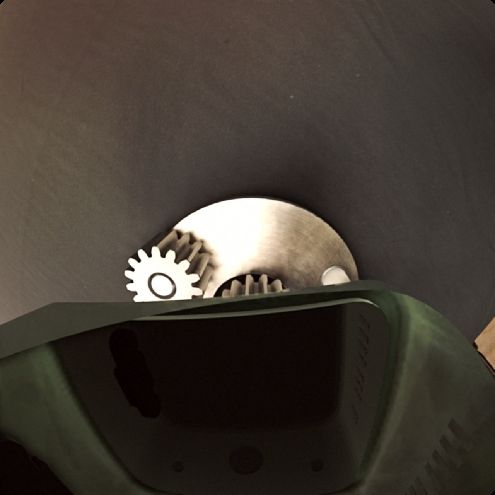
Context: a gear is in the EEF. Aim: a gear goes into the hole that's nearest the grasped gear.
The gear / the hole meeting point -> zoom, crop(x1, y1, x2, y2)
crop(190, 220, 350, 380)
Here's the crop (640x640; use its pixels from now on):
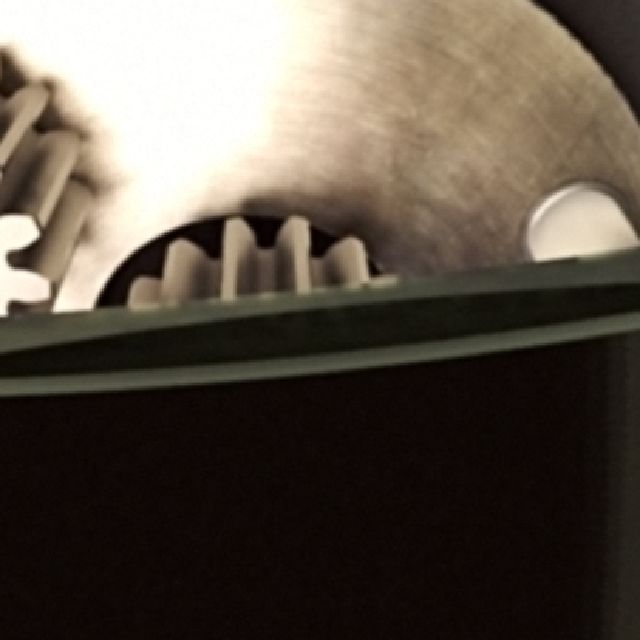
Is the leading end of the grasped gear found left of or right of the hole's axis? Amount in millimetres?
Right, 3 mm
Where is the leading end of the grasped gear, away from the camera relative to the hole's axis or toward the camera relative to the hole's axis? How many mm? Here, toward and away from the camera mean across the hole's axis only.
Toward, 9 mm
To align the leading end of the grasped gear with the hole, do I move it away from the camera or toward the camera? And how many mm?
Away, 9 mm
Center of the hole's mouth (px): (249, 358)
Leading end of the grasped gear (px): (266, 343)
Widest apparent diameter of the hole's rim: 323 px
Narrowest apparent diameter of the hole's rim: 255 px
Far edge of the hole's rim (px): (244, 475)
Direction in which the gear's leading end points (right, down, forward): [0.03, -0.37, 0.93]
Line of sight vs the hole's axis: 37 deg
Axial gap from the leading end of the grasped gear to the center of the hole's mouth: 8 mm
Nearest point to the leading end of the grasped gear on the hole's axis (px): (247, 389)
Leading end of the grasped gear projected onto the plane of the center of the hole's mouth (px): (267, 313)
